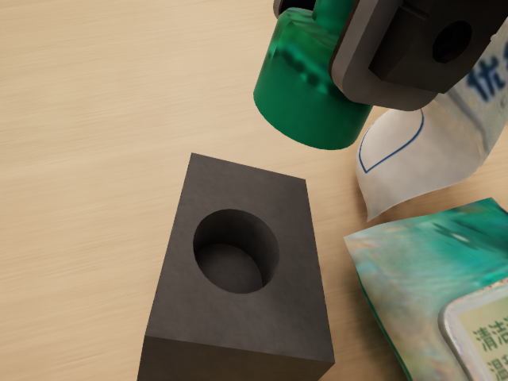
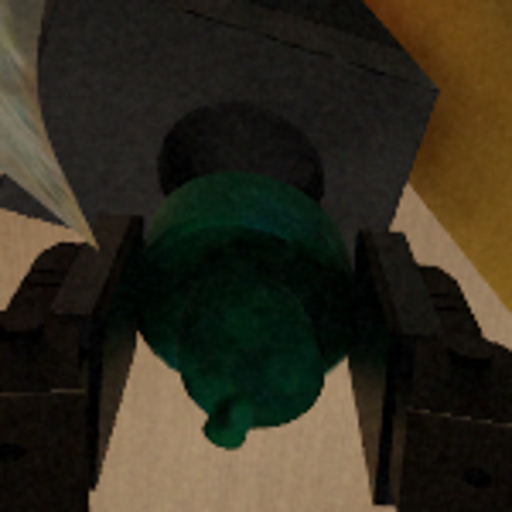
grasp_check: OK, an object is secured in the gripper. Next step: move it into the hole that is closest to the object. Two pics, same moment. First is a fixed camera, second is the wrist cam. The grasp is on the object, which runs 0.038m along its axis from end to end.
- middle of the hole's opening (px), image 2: [242, 173]
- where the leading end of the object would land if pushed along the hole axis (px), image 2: [244, 156]
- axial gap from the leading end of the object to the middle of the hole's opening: 56.9 mm
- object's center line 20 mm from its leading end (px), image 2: [249, 312]
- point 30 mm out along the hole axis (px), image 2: [243, 222]
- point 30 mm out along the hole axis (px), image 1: [261, 185]
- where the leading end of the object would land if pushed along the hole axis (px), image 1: [248, 247]

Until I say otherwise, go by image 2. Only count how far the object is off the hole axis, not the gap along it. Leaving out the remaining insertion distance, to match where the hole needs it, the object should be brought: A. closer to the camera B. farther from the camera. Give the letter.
B

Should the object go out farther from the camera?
Yes
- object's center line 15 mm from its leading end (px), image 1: [329, 55]
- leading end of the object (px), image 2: [248, 257]
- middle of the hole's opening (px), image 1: [237, 246]
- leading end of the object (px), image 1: [306, 111]
